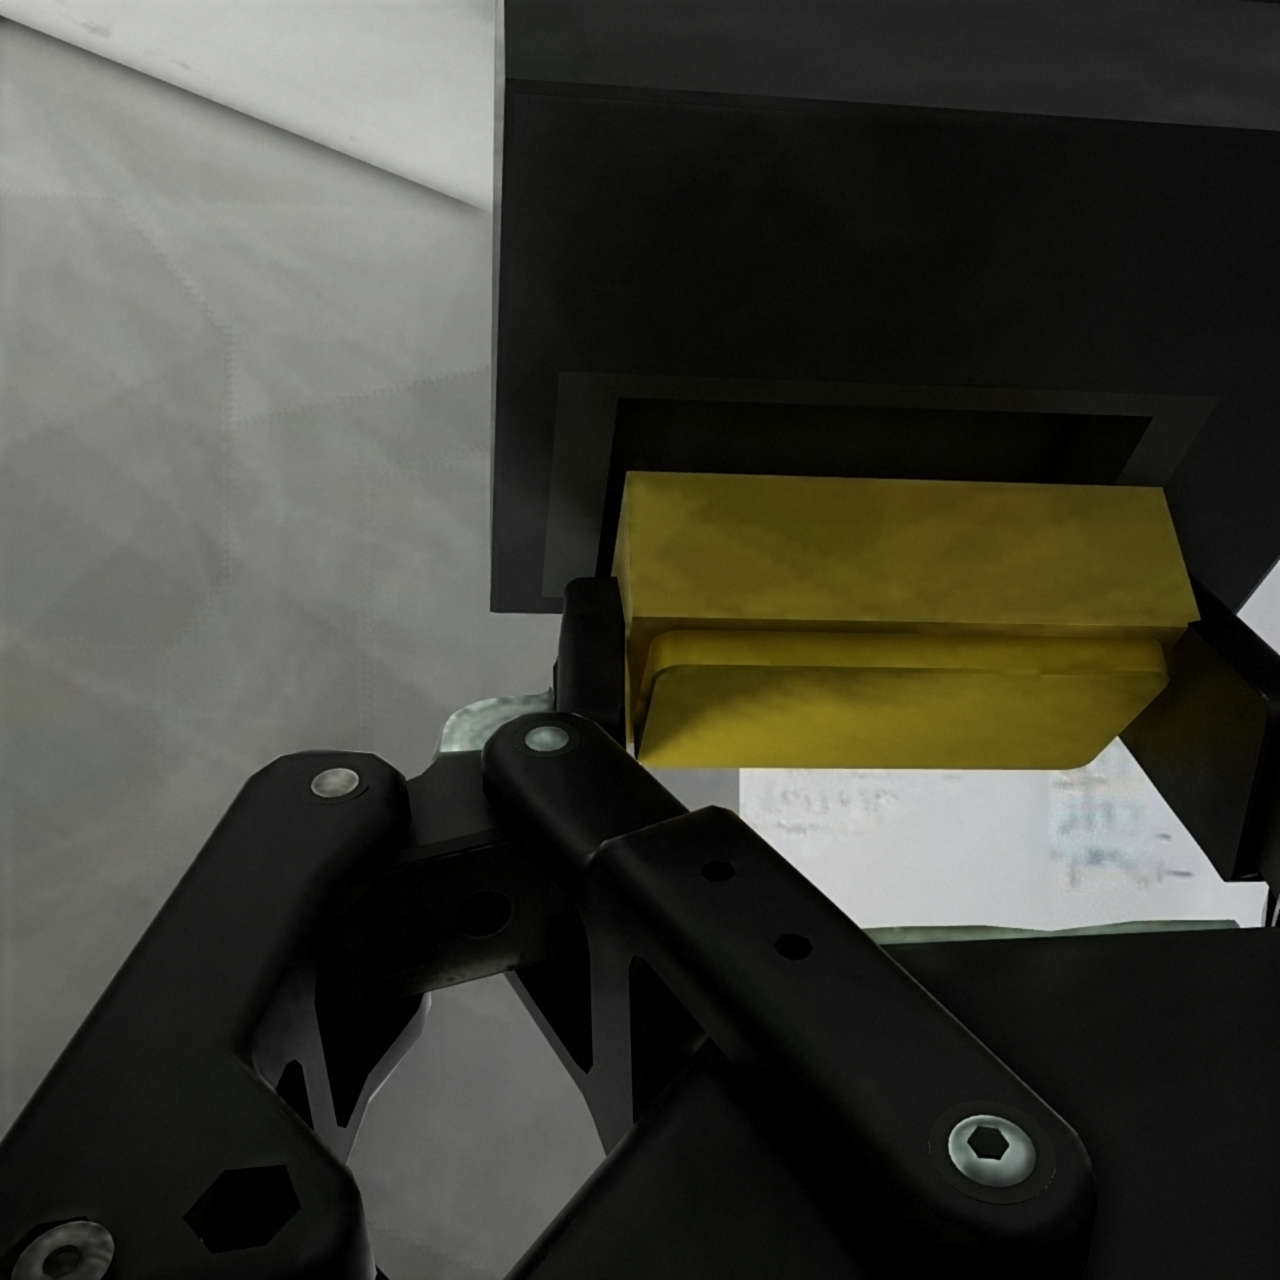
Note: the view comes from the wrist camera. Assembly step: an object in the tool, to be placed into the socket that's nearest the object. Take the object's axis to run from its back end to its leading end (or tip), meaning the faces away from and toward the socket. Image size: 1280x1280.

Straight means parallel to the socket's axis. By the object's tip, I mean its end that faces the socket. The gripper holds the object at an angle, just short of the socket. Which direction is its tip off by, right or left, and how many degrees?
Right, 4 degrees

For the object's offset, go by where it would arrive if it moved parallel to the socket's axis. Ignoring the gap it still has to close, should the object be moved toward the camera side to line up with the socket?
Yes

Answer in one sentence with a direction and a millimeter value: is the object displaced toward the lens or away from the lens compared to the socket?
It is displaced 2.3 mm away from the lens.

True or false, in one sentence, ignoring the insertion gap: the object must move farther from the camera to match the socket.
False, it must not move farther from the camera.

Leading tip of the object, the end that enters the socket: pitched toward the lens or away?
Toward the lens

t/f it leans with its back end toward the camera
false
